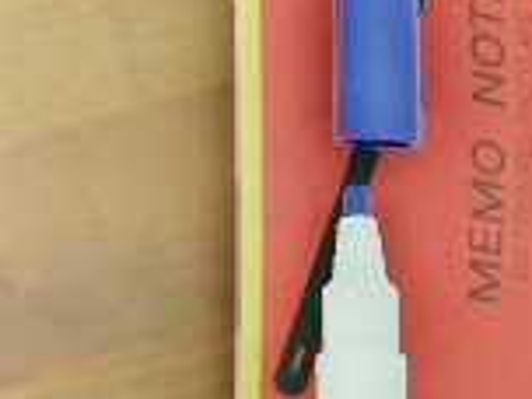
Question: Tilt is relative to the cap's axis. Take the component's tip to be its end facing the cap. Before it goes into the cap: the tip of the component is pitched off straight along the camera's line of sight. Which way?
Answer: Away from the lens
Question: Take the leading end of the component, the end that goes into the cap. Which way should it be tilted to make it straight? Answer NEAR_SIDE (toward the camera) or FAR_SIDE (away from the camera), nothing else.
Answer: NEAR_SIDE
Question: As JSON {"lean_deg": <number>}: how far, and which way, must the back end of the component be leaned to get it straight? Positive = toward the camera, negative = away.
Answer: {"lean_deg": -14}
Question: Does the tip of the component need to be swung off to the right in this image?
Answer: Yes.
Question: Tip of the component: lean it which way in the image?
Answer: Right
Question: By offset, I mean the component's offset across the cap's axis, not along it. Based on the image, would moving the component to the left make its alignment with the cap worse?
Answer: Yes
